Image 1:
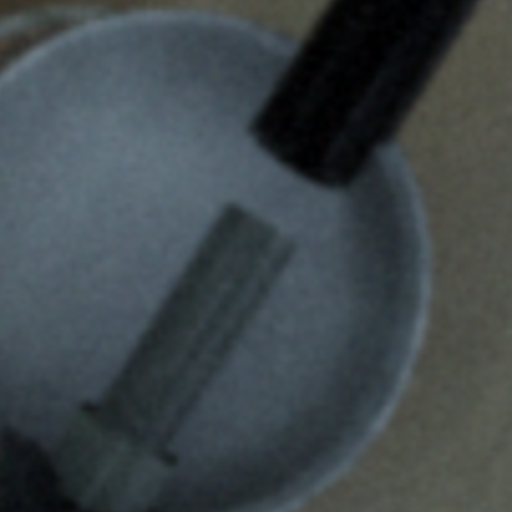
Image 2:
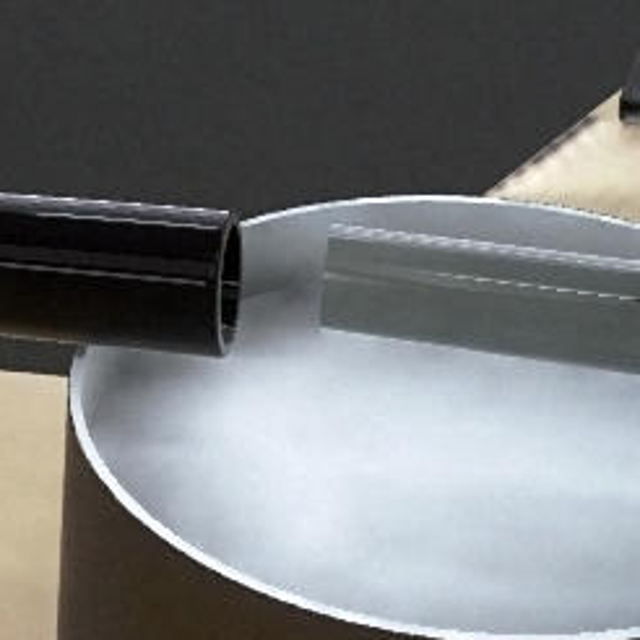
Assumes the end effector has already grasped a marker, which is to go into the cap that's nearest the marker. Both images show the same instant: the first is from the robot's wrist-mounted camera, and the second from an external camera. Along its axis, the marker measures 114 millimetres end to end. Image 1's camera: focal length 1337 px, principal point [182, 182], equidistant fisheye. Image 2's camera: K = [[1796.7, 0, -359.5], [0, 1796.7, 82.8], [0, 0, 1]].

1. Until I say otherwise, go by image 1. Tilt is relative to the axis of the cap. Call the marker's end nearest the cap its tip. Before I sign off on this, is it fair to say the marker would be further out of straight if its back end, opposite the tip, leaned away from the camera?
Yes
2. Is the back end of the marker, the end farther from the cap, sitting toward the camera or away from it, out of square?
Away from it
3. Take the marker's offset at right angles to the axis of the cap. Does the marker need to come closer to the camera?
No.
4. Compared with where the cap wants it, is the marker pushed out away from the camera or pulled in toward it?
Pulled in
